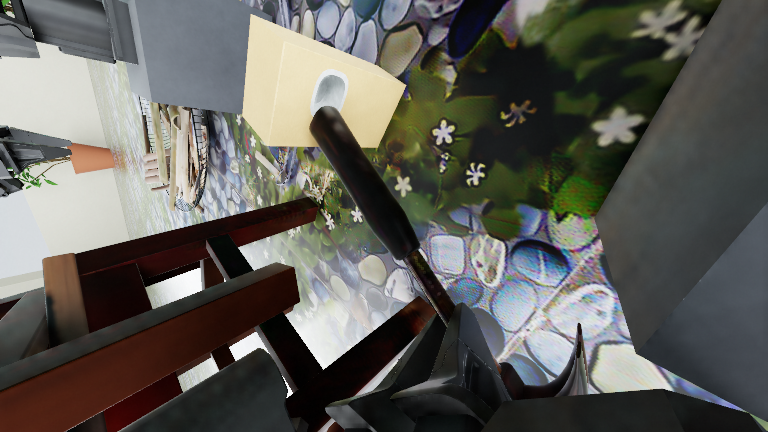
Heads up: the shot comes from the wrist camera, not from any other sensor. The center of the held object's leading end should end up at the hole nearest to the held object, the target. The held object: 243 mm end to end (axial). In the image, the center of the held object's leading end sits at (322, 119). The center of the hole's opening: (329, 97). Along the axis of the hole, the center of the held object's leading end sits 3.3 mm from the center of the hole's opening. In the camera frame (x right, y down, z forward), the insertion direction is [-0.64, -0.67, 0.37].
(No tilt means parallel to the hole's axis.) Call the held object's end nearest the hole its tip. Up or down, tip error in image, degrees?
Up 12°
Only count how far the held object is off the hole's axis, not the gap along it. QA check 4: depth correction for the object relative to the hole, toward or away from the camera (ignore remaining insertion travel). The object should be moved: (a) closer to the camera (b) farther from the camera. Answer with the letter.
a
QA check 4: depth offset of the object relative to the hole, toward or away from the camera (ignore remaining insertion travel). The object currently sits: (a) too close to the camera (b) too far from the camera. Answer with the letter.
b
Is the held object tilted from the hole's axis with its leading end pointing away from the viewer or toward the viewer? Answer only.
Toward
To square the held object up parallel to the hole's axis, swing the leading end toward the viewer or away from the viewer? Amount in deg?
3° away
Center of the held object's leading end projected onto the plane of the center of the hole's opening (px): (320, 117)
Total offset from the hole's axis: 18 mm
